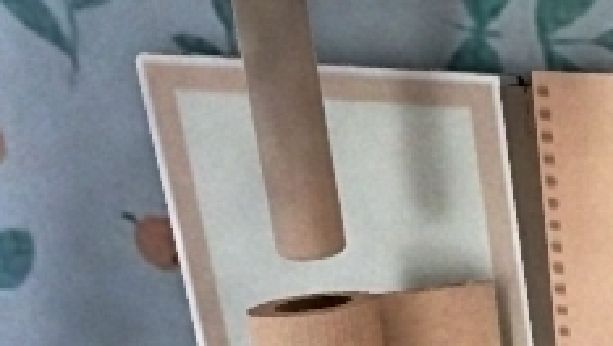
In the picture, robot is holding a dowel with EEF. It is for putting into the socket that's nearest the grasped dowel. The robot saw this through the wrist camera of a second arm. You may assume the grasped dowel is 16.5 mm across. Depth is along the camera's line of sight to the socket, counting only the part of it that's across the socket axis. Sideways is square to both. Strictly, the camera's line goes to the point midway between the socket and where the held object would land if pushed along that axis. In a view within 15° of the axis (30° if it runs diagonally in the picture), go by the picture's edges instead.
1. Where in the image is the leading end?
(313, 259)
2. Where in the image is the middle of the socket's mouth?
(314, 303)
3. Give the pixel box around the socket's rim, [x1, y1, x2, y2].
[273, 295, 353, 311]
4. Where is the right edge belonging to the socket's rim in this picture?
(353, 298)
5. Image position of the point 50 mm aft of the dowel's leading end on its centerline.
(289, 116)
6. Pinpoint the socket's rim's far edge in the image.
(313, 297)
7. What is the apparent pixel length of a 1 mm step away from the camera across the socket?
0.7
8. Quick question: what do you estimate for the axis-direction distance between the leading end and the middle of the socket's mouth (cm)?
1.54 cm
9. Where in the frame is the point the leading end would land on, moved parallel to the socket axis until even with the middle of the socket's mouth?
(320, 301)
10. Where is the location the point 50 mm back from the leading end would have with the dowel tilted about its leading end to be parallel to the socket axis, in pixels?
(292, 115)
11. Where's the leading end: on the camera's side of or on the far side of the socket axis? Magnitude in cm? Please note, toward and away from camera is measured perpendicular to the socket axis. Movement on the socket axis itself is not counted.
Unclear from this view: somewhere between 0.50 cm to the camera's side and 1.20 cm to the far side. A closer look or another angle would help.
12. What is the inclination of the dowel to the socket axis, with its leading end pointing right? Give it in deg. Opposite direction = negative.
1
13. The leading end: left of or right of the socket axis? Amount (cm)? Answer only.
Right, 0.15 cm
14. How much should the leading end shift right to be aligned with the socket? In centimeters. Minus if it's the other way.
-0.15
